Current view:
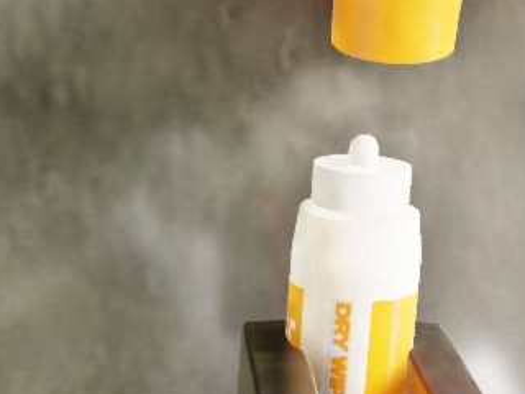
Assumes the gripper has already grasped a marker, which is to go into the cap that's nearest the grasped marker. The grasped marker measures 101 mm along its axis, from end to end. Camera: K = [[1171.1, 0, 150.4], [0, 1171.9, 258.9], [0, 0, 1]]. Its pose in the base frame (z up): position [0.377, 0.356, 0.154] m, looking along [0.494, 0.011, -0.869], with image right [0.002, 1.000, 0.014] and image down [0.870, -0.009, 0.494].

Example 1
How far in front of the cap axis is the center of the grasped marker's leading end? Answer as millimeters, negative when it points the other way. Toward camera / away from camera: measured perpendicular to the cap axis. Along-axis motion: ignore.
3.3

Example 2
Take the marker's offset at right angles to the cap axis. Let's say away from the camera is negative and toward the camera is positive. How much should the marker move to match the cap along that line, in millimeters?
-3.3 mm

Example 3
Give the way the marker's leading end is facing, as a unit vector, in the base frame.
[-0.97, 0.03, -0.22]

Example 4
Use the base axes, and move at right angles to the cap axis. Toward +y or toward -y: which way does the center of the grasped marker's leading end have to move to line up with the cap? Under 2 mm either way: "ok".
+y

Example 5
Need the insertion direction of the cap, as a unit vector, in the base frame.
[-1.00, 0.00, 0.00]

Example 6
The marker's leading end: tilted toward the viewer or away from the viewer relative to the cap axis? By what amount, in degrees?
13° away

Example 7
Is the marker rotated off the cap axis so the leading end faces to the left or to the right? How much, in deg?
1° left

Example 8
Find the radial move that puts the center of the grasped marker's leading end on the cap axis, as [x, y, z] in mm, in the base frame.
[0.0, 2.9, -2.8]
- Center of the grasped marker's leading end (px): (365, 134)
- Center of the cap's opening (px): (392, 42)
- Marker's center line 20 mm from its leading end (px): (353, 280)
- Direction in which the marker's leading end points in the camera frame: [0.03, -0.96, -0.29]
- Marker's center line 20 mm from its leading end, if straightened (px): (352, 267)
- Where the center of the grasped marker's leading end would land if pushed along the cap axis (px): (373, 50)
